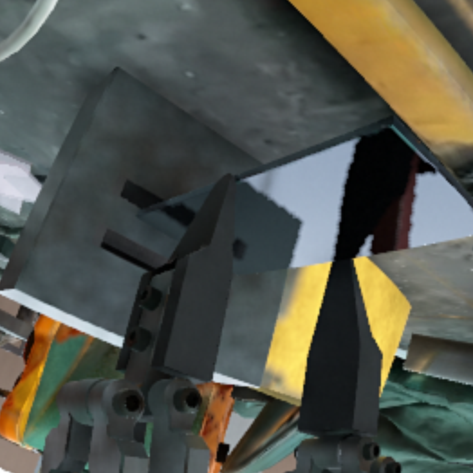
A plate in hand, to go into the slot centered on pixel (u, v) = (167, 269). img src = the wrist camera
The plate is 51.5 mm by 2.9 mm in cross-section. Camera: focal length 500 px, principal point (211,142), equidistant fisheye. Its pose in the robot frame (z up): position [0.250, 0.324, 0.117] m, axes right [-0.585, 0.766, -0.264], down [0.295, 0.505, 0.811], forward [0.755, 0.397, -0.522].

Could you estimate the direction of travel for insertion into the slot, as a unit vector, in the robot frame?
[1.00, 0.00, 0.00]
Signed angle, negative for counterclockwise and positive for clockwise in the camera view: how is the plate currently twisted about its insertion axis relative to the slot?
2°
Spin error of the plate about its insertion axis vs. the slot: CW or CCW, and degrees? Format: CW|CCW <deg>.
CW 2
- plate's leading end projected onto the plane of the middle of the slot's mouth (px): (189,245)
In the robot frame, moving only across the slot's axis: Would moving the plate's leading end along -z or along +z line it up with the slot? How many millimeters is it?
13 mm +z
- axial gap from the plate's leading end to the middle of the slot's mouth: 0 mm
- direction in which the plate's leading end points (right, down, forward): [-0.59, 0.28, 0.75]
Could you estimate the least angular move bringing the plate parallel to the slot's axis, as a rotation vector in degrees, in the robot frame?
[0, 0, 1]
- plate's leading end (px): (190,245)
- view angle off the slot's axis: 32°
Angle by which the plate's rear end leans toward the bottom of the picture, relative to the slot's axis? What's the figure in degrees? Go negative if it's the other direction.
1
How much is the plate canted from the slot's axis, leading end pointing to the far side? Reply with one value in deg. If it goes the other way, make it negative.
0
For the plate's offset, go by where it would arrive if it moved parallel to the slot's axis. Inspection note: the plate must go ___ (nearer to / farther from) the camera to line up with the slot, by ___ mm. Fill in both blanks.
Nearer to, 12 mm
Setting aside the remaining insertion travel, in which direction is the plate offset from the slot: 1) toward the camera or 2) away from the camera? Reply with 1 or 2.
2
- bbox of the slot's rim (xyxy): [100, 227, 226, 305]
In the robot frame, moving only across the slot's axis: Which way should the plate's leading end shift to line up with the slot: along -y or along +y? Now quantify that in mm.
6 mm -y
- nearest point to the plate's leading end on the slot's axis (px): (168,269)
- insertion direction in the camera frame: [-0.59, 0.30, 0.76]
